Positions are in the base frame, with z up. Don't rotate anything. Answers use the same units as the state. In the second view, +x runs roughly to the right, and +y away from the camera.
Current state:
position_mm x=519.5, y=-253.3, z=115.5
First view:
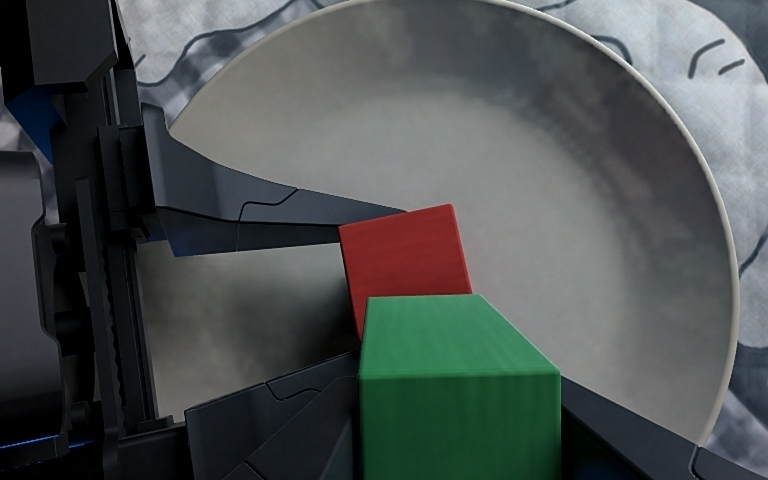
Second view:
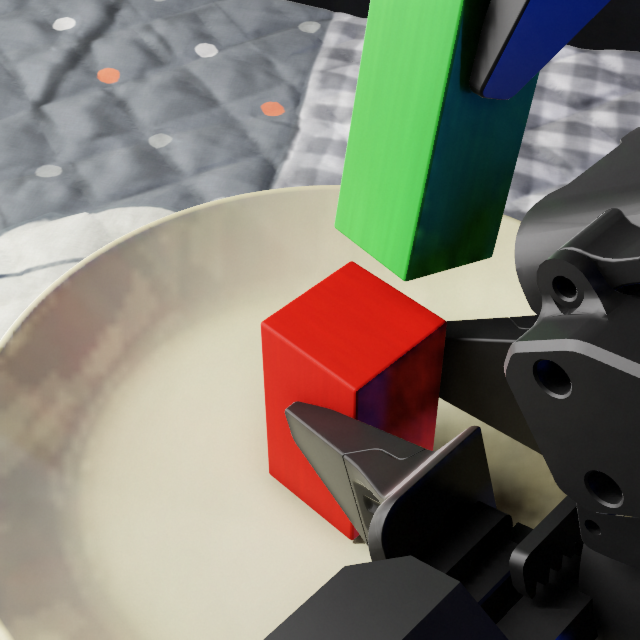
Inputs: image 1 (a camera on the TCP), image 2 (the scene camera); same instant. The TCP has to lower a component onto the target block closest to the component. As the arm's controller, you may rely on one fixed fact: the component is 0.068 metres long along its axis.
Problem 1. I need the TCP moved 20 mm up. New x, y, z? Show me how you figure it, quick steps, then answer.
Now at x=519.5, y=-253.3, z=115.5
Move by x=0.0, y=0.0, z=20.0
x: 519.5 + 0.0 = 519.5
y: -253.3 + 0.0 = -253.3
z: 115.5 + 20.0 = 135.5
=> x=519.5, y=-253.3, z=135.5
